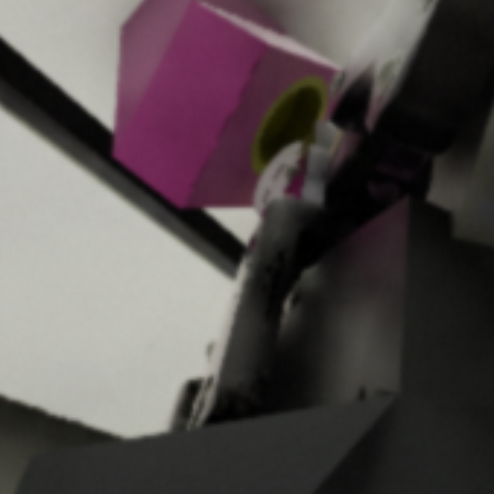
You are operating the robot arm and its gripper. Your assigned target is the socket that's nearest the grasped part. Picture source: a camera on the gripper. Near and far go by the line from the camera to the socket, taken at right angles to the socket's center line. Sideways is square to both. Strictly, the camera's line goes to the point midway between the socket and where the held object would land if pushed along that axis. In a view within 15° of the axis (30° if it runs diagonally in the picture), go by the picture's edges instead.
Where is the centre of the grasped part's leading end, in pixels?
[282, 179]
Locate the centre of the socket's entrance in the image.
[291, 127]
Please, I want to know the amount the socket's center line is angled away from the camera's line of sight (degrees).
62.5
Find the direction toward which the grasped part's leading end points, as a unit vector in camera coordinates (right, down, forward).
[-0.77, -0.44, 0.46]
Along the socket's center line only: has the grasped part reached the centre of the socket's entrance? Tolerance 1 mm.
No
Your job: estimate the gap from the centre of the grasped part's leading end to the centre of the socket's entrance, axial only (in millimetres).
7.0
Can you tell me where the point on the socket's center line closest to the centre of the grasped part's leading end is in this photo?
[312, 141]
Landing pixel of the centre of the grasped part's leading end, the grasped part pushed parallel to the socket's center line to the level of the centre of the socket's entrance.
[261, 164]
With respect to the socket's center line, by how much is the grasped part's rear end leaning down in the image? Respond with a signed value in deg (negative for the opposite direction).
-0.8
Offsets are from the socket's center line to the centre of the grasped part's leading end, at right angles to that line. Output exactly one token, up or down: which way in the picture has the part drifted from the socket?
down
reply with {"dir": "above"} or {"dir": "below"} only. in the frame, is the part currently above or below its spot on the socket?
{"dir": "below"}
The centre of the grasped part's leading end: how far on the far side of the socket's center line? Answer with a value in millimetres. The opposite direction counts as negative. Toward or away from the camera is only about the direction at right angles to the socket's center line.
-2.0
